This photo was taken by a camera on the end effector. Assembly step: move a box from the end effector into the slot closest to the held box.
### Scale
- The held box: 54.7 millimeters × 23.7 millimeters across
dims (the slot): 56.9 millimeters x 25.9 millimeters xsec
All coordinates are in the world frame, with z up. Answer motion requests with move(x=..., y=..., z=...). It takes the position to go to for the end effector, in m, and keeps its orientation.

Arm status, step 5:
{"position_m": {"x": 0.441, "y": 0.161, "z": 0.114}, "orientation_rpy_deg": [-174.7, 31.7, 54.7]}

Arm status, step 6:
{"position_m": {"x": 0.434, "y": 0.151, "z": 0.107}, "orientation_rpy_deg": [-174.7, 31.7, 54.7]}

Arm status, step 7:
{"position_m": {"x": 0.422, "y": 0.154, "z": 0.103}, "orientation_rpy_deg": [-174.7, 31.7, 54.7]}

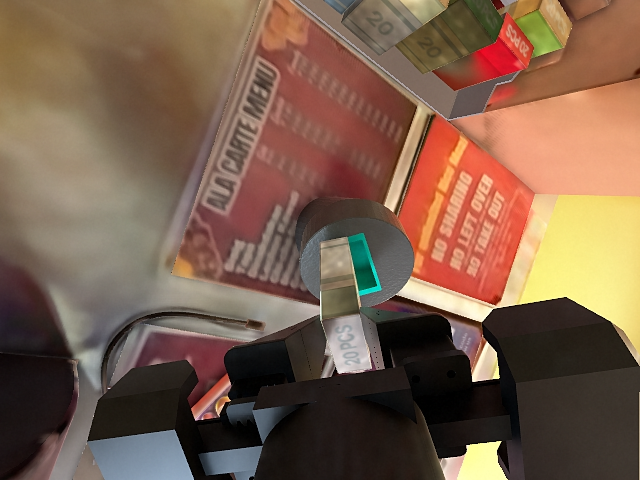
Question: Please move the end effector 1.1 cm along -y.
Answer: move(x=0.422, y=0.143, z=0.103)
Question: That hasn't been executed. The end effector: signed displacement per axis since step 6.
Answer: {"x": -0.012, "y": 0.003, "z": -0.004}
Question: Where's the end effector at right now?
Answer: {"x": 0.422, "y": 0.154, "z": 0.103}
